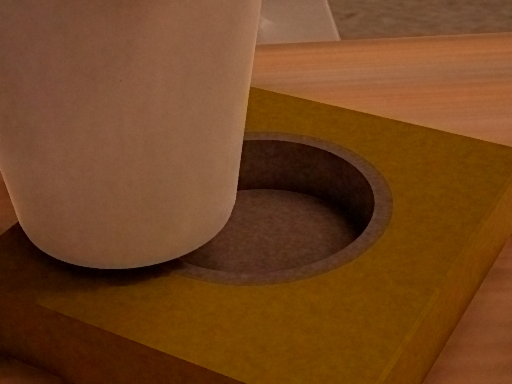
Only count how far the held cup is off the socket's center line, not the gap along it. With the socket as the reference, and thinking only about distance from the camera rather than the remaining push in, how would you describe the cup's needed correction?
Further from the camera
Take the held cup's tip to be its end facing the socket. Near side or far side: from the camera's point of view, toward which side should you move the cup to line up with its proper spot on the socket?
Far side
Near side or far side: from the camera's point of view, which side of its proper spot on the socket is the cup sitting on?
Near side
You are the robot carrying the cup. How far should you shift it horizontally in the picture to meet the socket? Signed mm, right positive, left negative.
+37 mm
